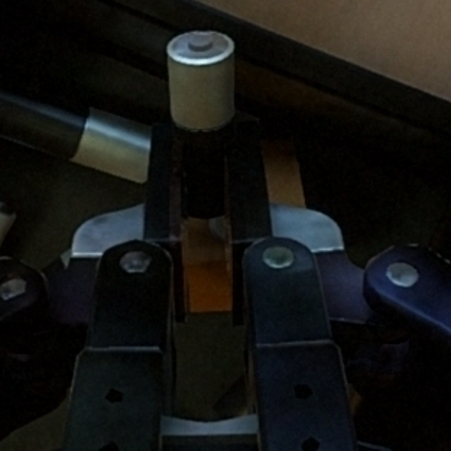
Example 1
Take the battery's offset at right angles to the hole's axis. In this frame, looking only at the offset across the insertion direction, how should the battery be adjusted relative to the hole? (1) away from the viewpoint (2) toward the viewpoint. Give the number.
1
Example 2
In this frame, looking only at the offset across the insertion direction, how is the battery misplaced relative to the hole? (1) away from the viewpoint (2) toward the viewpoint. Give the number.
2
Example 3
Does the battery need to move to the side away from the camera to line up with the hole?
Yes
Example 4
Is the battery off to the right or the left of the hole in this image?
The left
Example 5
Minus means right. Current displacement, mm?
8.3 mm
